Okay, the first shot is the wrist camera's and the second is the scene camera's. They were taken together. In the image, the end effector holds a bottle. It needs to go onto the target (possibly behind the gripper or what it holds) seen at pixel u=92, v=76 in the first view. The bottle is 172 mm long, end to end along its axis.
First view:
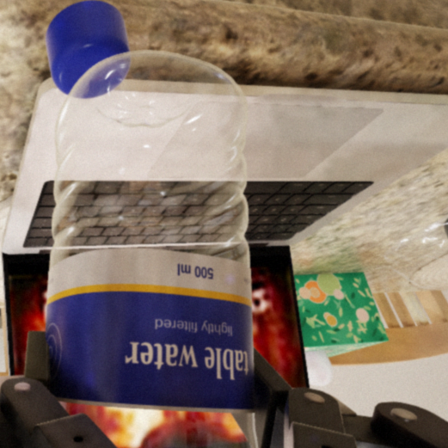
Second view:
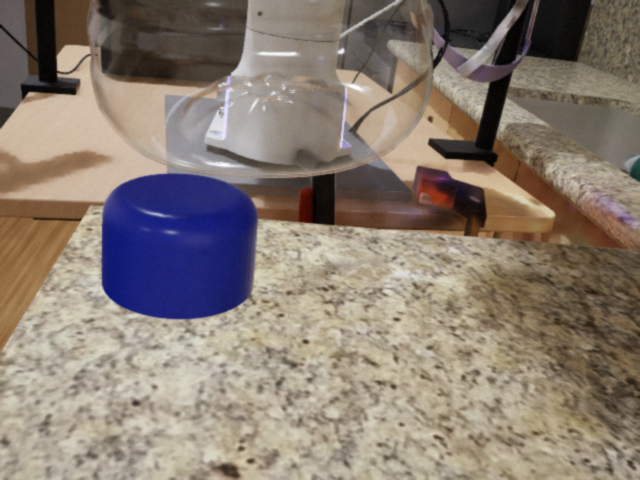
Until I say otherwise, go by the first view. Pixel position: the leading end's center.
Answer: [145, 96]
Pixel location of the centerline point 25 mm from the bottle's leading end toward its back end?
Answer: [144, 160]
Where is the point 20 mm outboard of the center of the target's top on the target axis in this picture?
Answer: [100, 119]
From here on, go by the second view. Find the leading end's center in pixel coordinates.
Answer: [269, 121]
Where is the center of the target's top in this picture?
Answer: [183, 192]
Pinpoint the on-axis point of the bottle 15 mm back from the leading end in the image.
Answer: [266, 48]
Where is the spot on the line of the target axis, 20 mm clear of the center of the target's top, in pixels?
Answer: [187, 92]
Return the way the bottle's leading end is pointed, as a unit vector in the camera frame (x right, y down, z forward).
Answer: [-0.01, 0.82, 0.58]
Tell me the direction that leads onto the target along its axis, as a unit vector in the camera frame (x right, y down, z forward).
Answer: [-0.13, 0.90, 0.41]
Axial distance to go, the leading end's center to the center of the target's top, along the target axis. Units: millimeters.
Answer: 14.3 mm
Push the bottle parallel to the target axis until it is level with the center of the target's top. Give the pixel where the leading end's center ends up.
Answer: [262, 186]
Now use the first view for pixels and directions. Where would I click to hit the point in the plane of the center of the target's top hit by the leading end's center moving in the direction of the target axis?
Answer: [138, 65]
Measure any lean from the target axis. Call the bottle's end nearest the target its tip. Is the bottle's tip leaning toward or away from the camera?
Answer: It's leaning toward the camera.
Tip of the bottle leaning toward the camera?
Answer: Yes
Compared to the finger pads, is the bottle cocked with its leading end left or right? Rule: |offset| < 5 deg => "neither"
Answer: neither
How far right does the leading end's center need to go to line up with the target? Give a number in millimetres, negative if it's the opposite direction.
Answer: -17.4
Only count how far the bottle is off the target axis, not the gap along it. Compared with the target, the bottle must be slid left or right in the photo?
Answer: Left
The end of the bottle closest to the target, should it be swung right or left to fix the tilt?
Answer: It should be swung left.
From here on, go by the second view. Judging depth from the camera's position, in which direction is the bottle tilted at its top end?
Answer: Toward the camera's position
